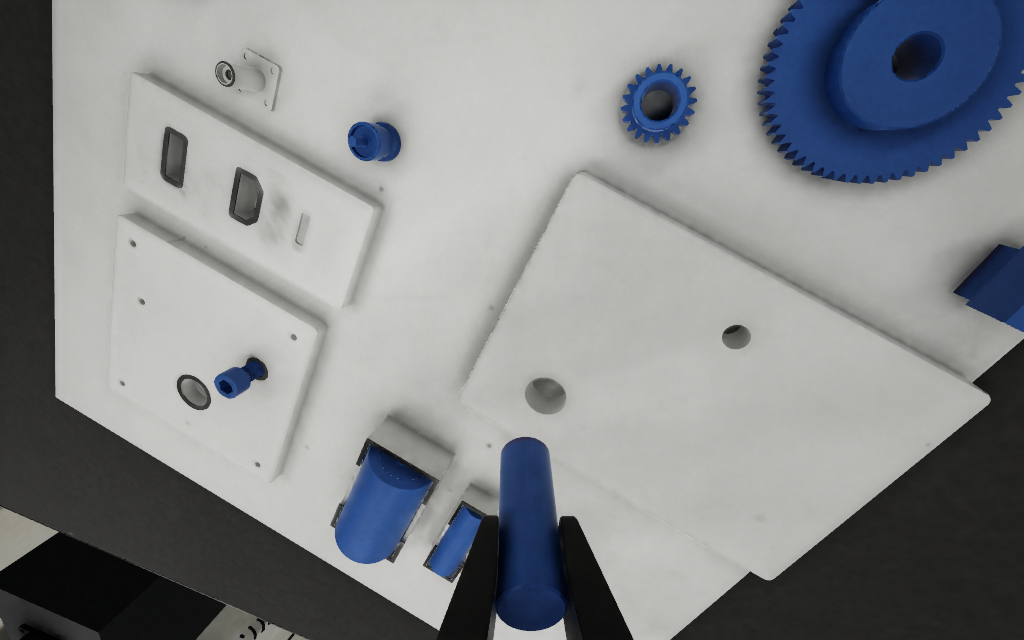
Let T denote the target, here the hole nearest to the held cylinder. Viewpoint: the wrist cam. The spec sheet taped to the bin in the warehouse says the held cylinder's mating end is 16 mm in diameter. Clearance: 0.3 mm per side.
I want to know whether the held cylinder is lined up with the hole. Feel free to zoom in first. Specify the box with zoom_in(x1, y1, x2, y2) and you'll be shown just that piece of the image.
zoom_in(270, 280, 630, 640)
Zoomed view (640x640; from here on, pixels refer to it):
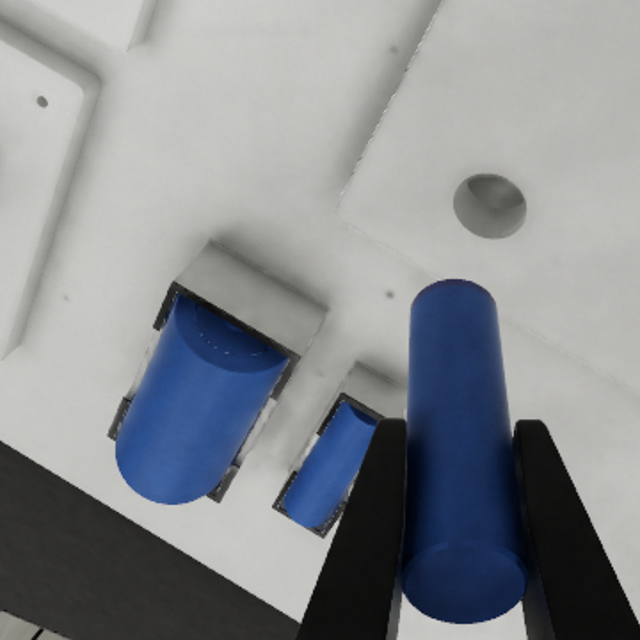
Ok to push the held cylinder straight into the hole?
No. Tilt the held cylinder's tail end 15° left, pivoting on its leading end. Then push it straight in.
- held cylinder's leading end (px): (453, 312)
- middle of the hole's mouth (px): (489, 207)
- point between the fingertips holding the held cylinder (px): (453, 432)
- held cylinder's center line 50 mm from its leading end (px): (466, 583)
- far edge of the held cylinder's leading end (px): (442, 344)
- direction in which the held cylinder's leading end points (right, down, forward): [0.00, -0.40, 0.92]
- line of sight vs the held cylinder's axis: 41°
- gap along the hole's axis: 0.0382 m
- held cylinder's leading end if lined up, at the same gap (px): (452, 311)
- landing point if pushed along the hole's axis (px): (490, 207)
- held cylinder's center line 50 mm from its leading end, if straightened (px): (366, 559)
